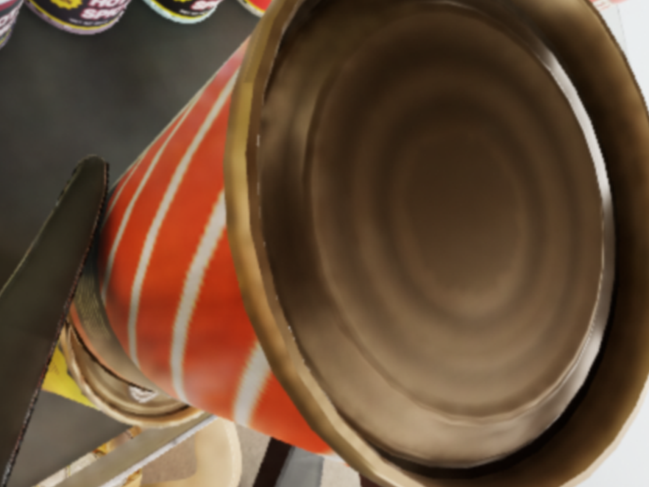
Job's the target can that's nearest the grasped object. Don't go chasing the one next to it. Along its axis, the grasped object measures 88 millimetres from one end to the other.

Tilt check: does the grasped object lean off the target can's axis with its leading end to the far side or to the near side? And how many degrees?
far side, 8.6°
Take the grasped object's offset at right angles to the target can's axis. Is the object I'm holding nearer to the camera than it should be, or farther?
It's nearer than it should be.
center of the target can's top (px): (166, 322)
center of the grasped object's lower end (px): (171, 282)
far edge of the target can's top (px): (249, 313)
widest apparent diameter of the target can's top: 210 px
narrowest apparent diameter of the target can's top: 185 px
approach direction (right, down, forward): [-0.54, 0.06, 0.84]
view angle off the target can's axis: 27.7°
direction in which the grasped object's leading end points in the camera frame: [-0.40, 0.06, 0.91]
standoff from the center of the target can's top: 7.2 mm
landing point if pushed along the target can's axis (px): (158, 284)
